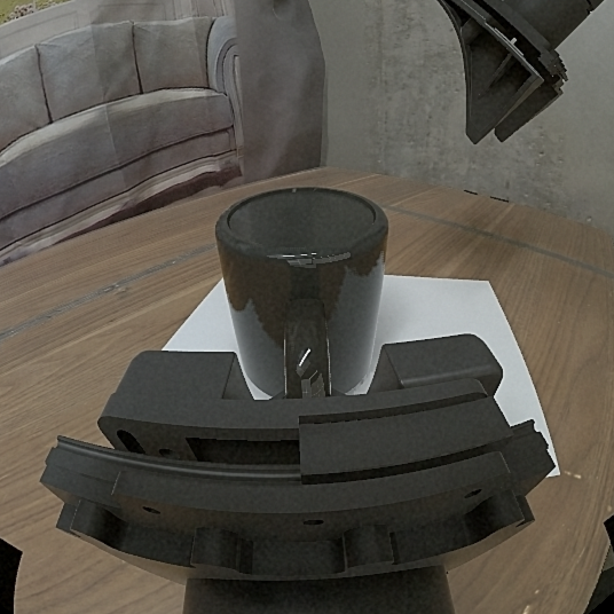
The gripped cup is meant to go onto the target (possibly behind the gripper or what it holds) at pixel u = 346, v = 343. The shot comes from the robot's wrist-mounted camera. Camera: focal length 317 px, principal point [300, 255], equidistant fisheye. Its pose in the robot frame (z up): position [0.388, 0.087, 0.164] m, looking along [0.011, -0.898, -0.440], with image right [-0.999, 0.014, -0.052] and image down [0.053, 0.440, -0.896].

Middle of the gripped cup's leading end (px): [306, 351]
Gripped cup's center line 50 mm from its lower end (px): [304, 295]
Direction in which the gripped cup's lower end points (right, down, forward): [0.04, 0.86, 0.50]
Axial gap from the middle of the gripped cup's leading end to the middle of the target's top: 5.7 mm
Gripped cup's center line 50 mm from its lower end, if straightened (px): [303, 292]

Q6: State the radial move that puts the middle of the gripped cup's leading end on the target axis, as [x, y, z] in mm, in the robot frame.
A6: [-30.2, -11.3, 0.0]

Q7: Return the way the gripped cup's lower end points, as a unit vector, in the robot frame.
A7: [0.01, -0.07, -1.00]

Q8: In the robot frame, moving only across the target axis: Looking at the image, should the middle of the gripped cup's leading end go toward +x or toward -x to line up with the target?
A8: -x

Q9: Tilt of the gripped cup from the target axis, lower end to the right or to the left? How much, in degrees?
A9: Left, 1.1 degrees

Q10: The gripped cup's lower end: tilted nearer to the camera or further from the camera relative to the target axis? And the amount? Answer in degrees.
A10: Further, 4.1 degrees

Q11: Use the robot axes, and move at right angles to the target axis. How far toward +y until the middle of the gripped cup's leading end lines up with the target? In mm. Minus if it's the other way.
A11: -11.3

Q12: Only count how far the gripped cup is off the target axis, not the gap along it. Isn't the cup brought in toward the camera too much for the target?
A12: Yes
